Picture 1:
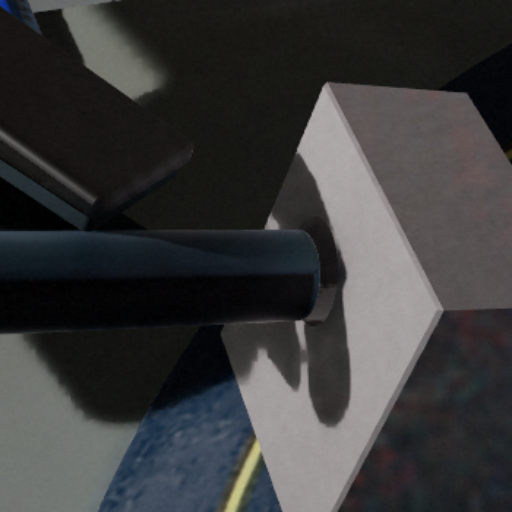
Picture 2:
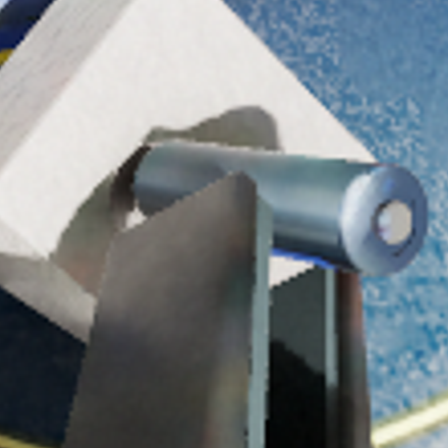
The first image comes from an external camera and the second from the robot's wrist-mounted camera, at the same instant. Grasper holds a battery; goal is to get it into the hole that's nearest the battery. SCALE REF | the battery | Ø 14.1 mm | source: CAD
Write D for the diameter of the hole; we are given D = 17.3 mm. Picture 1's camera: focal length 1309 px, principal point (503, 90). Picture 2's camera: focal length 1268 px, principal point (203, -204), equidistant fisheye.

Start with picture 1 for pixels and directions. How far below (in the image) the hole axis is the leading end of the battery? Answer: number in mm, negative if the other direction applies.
+0.6
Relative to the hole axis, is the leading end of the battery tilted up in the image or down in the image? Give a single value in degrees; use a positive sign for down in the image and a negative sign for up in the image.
-1
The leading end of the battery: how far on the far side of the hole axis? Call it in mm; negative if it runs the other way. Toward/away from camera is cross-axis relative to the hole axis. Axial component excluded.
-2.1
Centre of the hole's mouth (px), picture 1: (313, 271)
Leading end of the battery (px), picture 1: (302, 274)
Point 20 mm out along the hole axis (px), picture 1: (192, 272)
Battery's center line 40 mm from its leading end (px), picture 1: (40, 281)
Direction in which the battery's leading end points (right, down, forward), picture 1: [0.82, 0.06, 0.56]
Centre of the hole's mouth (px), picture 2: (159, 197)
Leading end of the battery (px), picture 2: (171, 185)
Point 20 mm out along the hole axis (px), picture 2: (233, 212)
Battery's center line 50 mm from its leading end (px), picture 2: (395, 222)
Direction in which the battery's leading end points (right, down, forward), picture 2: [-0.55, 0.16, 0.82]
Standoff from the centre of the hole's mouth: 2.8 mm
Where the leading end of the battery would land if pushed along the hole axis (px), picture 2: (161, 183)
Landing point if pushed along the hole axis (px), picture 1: (318, 274)
